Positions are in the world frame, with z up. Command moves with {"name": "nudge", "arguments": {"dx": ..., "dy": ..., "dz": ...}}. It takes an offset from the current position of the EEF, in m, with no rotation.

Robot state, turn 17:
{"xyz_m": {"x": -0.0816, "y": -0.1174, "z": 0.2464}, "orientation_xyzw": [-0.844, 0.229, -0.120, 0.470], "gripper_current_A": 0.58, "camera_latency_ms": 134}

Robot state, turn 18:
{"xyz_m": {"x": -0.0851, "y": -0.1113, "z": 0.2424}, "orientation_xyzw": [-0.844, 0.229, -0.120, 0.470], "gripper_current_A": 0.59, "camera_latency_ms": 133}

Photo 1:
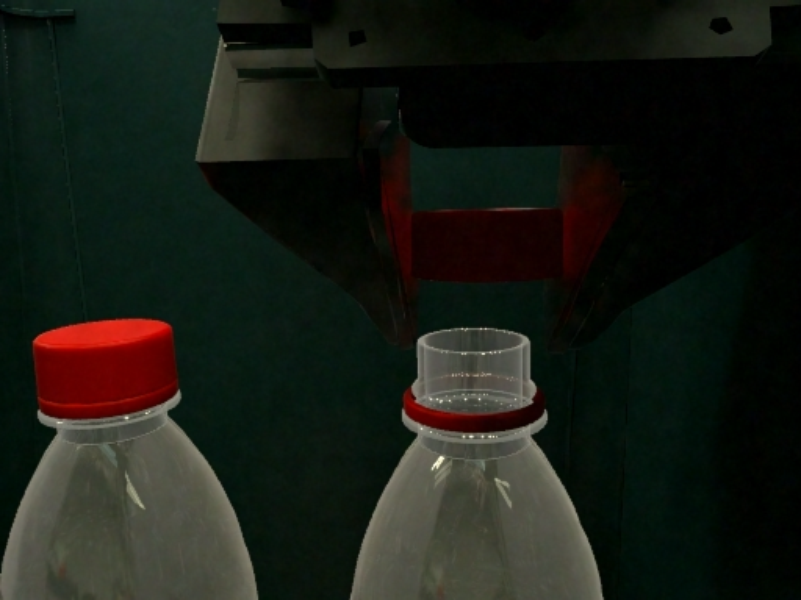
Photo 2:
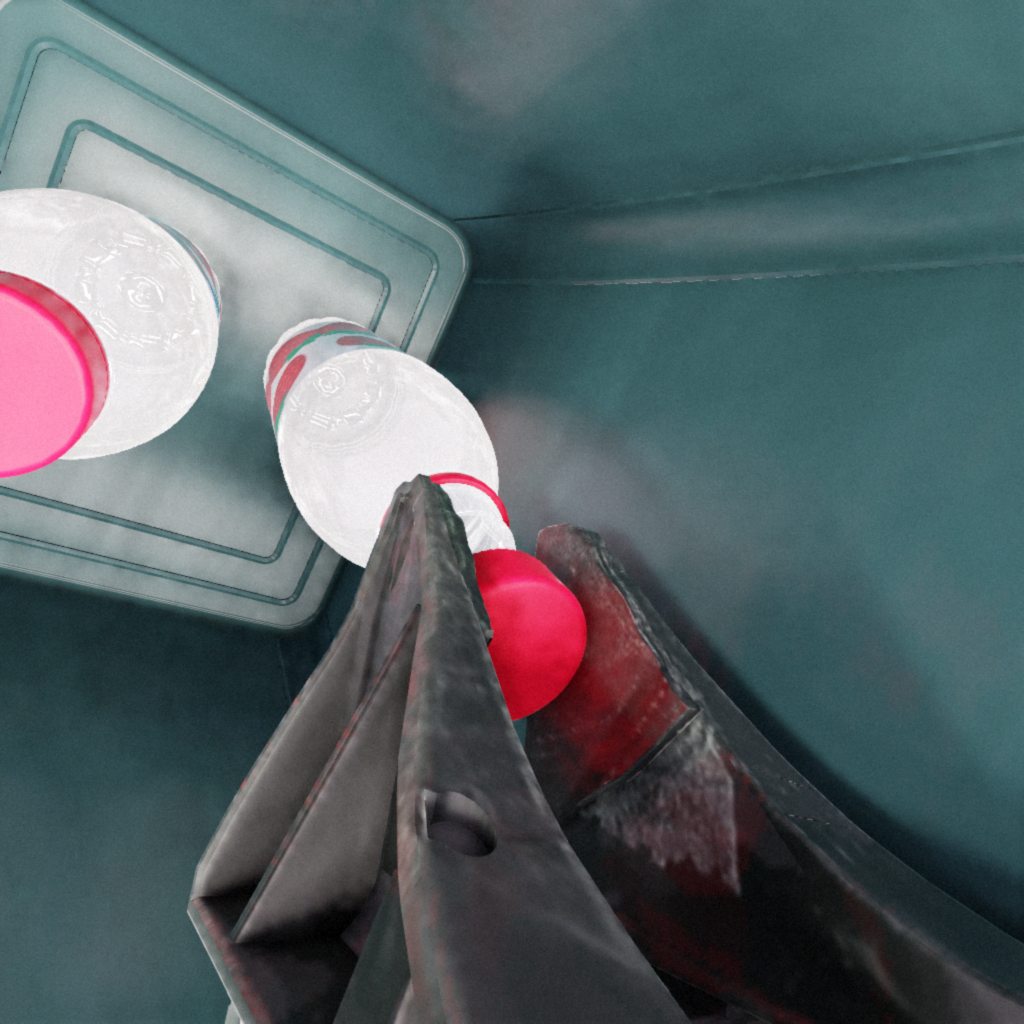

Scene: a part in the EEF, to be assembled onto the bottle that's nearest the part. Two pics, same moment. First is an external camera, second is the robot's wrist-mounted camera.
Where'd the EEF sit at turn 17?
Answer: {"x": -0.0816, "y": -0.1174, "z": 0.2464}
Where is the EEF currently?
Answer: {"x": -0.0851, "y": -0.1113, "z": 0.2424}
